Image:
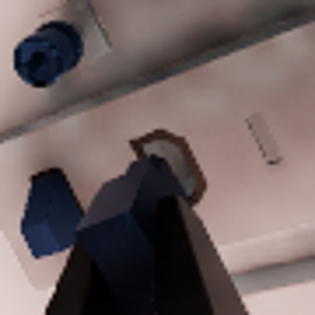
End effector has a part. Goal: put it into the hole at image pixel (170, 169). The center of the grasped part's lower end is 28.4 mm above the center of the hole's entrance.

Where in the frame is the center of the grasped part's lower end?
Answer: (164, 188)

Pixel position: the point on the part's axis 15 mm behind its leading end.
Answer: (147, 231)

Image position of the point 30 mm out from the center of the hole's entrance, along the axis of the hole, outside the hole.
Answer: (147, 238)

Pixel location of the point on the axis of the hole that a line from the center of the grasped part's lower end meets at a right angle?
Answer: (148, 233)

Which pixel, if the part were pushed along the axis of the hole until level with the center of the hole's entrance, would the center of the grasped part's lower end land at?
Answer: (184, 131)

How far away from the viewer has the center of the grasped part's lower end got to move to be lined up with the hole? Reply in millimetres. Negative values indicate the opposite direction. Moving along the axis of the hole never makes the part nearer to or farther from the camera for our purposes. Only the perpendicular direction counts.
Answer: 12.4

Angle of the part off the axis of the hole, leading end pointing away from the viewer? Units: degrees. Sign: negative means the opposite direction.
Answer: -1
